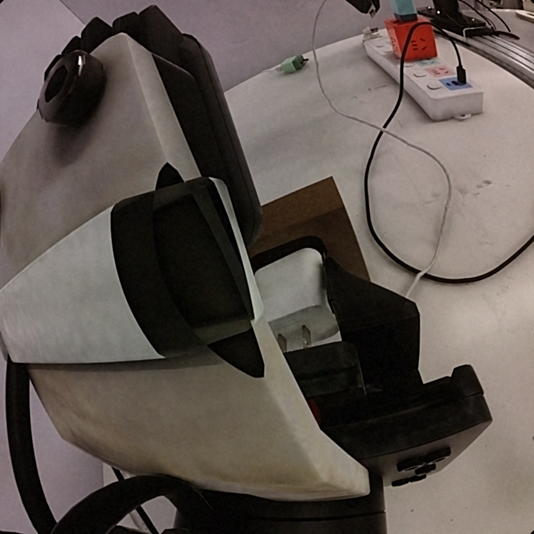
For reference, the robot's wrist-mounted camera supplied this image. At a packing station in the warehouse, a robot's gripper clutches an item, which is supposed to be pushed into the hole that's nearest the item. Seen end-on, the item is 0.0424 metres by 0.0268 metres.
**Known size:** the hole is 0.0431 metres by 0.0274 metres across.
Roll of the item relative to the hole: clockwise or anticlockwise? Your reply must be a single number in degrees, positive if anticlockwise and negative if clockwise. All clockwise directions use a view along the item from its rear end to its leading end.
4
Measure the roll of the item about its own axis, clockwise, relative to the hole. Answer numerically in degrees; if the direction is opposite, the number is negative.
-4
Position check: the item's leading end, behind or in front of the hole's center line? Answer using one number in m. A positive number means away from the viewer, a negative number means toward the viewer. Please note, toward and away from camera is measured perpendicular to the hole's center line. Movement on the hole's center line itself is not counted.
0.008
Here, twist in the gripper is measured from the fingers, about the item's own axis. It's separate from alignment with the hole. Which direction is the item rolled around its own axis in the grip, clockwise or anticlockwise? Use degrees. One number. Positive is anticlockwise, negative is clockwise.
11
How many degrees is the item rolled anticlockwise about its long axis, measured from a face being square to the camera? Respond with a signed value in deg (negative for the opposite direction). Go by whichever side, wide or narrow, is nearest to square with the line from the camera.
27
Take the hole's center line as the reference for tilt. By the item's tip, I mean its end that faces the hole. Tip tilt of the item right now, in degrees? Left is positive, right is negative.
-4°
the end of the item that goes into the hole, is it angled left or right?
right
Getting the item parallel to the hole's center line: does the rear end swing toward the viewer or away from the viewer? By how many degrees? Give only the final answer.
Away, 19 deg
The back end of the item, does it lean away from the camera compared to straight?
No
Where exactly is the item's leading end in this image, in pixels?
(291, 274)
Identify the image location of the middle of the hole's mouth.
(289, 258)
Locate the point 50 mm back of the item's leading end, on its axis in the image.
(294, 347)
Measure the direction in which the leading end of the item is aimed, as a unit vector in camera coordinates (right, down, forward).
[0.04, -0.63, 0.78]
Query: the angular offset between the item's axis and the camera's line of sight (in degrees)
41 deg
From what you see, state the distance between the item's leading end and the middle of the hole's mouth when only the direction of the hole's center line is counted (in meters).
0.006 m
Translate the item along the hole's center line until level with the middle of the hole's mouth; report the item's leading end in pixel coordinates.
(289, 265)
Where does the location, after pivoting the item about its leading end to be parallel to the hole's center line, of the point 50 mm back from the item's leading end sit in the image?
(303, 359)
